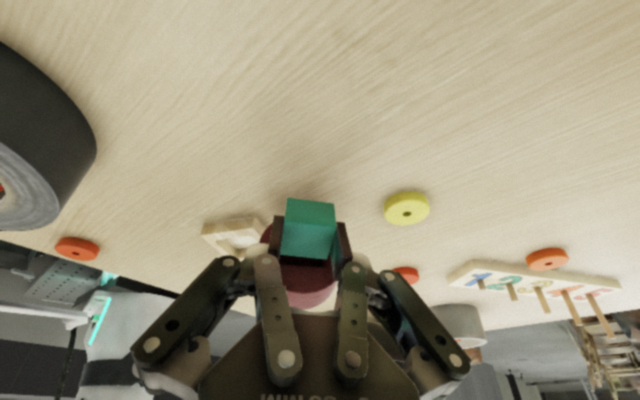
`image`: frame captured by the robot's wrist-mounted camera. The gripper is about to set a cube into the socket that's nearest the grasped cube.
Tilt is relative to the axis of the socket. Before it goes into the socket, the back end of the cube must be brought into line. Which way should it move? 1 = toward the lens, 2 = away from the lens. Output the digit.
1
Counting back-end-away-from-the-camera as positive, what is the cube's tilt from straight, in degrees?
16 degrees
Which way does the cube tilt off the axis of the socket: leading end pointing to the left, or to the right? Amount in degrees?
1° left
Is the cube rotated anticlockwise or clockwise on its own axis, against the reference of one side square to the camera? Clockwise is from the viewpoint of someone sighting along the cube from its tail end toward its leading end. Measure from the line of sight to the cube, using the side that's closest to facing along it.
anticlockwise
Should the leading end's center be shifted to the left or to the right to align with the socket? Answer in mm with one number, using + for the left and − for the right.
-0.1
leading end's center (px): (303, 244)
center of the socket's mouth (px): (303, 249)
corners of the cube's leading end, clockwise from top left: (282, 230), (325, 235), (327, 260), (279, 255)
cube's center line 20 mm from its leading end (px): (308, 224)
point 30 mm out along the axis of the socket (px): (307, 228)
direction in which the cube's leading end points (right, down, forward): [-0.18, 0.79, 0.59]
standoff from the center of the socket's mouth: 8.6 mm
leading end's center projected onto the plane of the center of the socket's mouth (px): (302, 250)
